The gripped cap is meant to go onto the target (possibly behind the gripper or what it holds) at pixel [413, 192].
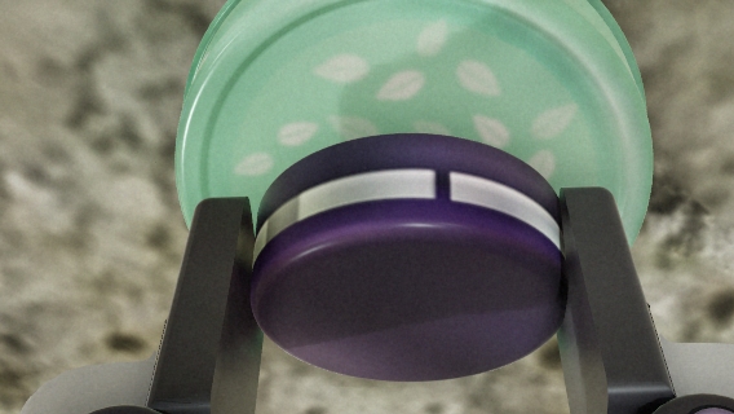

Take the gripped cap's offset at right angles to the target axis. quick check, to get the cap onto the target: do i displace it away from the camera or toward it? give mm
away from the camera, 2.9 mm
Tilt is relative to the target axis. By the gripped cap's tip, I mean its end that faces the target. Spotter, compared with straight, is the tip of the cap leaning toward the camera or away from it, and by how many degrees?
Toward the camera, 22°
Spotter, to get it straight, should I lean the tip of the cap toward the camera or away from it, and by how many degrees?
Away from the camera, 22°
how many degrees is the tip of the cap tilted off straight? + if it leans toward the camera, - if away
+22°
